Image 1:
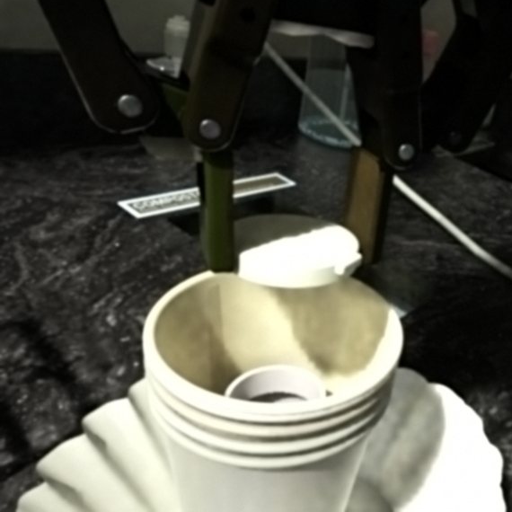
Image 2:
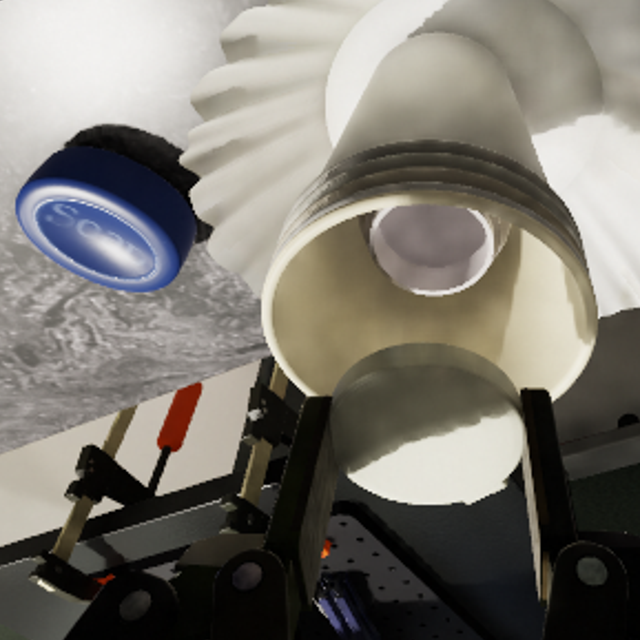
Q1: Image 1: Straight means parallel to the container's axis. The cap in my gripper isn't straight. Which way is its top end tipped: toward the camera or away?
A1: Away from the camera.
